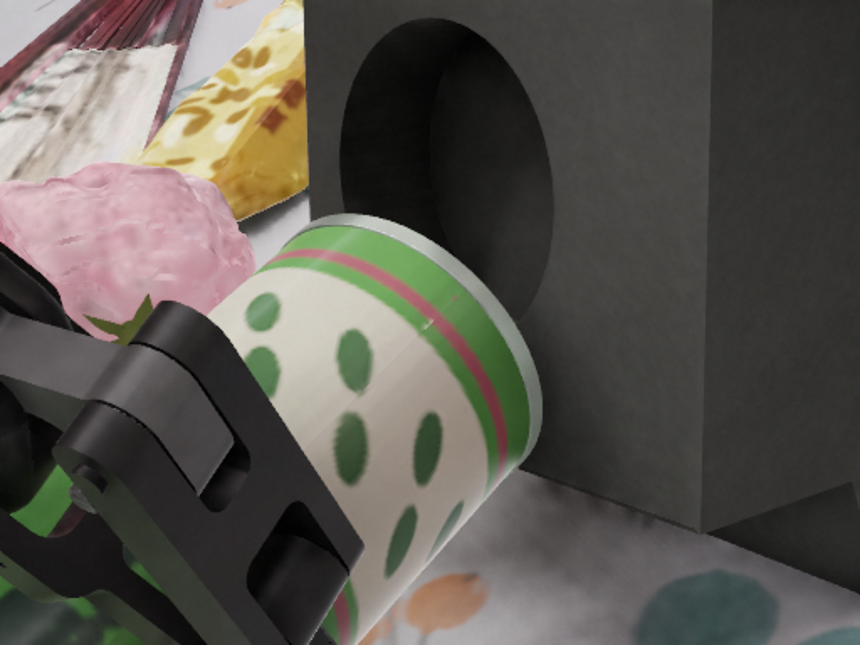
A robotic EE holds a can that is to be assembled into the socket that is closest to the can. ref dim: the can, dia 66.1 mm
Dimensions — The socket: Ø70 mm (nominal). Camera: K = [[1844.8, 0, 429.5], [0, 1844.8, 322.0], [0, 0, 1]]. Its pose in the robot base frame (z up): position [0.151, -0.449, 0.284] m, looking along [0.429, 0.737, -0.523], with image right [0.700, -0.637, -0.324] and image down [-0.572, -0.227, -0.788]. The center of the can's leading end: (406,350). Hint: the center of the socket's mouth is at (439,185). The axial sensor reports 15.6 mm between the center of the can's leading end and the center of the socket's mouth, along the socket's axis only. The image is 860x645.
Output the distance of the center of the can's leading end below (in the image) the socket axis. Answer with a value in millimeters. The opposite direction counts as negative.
32.3
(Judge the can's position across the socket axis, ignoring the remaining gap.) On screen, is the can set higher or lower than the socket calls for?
lower
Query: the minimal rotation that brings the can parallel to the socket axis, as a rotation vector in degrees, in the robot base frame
[-6, 22, -12]
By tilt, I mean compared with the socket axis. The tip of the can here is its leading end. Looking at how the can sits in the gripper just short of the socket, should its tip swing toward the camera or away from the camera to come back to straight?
Its tip should swing 5° toward the camera.
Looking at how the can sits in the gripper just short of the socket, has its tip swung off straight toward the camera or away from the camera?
Its tip has swung 5° away from the camera.
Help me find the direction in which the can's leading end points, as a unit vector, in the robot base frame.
[0.97, 0.22, -0.06]
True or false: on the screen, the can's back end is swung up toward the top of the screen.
False
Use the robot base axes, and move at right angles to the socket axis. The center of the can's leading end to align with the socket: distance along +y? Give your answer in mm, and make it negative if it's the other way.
8.9
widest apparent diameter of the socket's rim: 334 px
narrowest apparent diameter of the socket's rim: 209 px
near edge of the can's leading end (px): (517,327)
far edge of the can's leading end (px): (309,370)
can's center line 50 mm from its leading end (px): (256,499)
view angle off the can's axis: 54°
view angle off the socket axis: 51°
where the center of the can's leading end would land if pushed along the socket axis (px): (464,336)
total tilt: 25°
